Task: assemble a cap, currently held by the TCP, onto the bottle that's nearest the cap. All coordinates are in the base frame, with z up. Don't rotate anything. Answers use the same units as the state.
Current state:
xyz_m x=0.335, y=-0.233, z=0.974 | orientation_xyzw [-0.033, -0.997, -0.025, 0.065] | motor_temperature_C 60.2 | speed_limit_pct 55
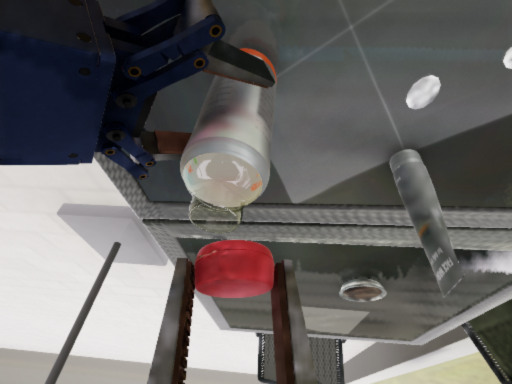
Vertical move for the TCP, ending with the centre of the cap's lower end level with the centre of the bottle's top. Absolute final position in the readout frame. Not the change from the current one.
x=0.335, y=-0.233, z=0.953
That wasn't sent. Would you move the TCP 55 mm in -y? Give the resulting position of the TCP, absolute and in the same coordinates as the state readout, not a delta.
x=0.335, y=-0.288, z=0.974
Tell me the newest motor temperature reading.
60.2 C
